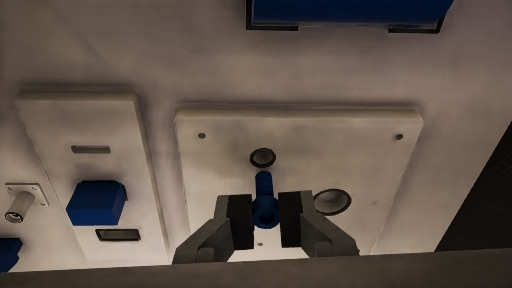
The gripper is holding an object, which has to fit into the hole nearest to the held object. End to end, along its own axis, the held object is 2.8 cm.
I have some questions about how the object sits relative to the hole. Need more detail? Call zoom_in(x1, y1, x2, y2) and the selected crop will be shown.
zoom_in(190, 140, 320, 270)
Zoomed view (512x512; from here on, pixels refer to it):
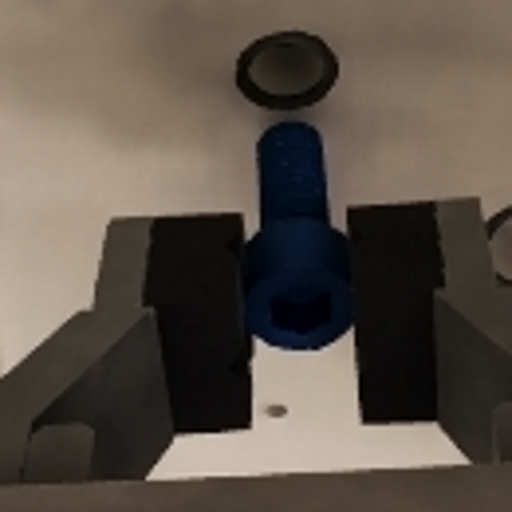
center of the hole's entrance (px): [287, 72]
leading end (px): [289, 146]
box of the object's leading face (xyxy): [256, 120, 322, 171]
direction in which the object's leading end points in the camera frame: [-0.02, -0.55, 0.83]
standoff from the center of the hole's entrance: 2.8 mm
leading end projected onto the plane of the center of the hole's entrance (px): [288, 130]

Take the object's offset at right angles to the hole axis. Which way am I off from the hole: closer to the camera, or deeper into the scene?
Deeper into the scene.

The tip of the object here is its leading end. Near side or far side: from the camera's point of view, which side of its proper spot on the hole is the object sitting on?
Far side

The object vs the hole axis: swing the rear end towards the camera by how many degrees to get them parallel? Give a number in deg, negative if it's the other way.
-6

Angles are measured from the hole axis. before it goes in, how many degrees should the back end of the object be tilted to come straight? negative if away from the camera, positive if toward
-6°
